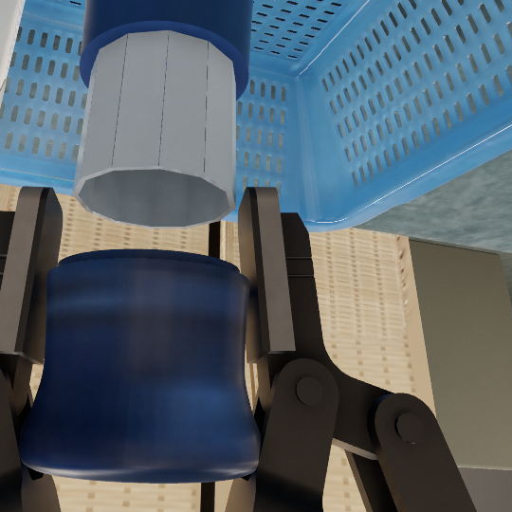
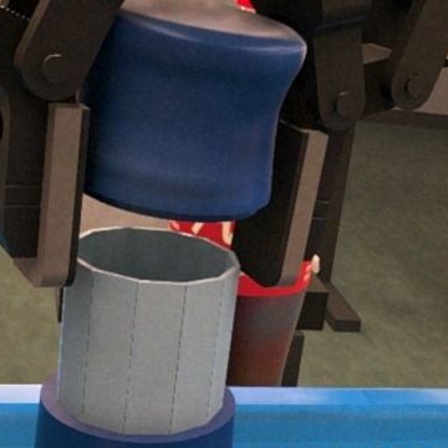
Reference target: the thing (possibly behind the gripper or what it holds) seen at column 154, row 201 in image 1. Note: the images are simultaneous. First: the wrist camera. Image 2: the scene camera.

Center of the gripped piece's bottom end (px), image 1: x=148, y=271
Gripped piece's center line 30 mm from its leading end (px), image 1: x=142, y=418
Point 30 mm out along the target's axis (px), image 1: x=144, y=333
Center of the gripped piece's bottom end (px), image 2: x=165, y=188
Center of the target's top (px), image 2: x=154, y=253
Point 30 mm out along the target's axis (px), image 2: x=167, y=122
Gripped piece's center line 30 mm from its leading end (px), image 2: x=187, y=52
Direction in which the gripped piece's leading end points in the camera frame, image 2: [-0.22, 0.91, 0.36]
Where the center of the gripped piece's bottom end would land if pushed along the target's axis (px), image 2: x=158, y=257
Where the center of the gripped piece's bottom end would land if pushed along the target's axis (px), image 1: x=153, y=205

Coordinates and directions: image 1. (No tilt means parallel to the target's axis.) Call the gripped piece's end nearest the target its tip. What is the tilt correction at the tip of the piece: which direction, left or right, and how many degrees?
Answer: Right, 2°

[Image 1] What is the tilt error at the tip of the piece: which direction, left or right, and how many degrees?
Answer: Left, 2°

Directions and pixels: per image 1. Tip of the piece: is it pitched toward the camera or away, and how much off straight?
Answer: Toward, 3°

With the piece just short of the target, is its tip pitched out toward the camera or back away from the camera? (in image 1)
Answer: Out toward the camera

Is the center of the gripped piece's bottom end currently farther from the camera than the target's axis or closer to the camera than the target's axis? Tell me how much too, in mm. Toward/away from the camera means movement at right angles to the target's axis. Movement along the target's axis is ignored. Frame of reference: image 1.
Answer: Farther, 3 mm

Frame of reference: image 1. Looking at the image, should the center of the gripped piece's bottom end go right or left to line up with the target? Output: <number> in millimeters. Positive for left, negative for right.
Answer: 0
